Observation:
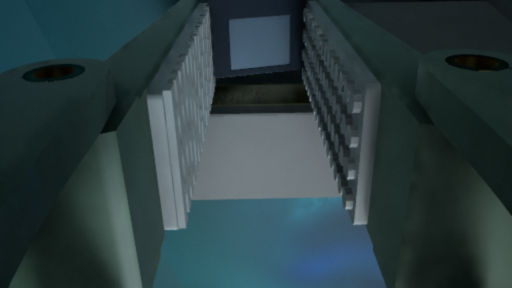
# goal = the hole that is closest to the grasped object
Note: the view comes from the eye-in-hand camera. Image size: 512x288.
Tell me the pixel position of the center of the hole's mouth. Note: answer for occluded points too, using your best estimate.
x=261, y=94
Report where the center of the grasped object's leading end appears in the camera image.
x=258, y=71
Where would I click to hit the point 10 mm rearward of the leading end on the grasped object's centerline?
x=257, y=33
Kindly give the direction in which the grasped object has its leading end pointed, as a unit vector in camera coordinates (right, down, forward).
[0.02, 0.90, 0.44]
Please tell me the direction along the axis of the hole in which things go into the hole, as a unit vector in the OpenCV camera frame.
[0.01, 0.79, 0.61]
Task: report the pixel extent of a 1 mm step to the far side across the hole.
1.9
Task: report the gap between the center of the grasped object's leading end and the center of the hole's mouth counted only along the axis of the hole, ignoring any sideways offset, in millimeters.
7.4 mm
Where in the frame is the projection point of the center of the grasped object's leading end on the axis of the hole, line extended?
x=261, y=70
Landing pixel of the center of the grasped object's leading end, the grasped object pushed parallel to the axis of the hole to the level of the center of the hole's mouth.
x=258, y=94
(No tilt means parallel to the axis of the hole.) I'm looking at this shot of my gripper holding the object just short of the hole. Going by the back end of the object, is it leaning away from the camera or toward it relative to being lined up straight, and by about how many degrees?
Away from the camera, 11°
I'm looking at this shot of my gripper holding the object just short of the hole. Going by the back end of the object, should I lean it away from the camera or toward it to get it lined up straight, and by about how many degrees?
Toward the camera, 11°
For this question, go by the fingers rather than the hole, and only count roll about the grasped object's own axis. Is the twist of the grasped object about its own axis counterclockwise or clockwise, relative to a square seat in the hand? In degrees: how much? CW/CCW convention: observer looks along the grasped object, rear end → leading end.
counterclockwise, 15 deg
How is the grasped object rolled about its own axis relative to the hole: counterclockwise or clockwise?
counterclockwise
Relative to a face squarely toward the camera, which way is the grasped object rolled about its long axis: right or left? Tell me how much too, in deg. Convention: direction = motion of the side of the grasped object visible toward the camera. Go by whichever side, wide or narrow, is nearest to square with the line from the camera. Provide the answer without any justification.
right, 16 deg
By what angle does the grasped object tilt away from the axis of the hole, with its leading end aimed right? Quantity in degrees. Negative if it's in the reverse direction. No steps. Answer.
1
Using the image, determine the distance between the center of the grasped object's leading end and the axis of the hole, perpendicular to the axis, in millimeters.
0.8 mm
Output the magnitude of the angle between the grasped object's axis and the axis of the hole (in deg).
11 deg
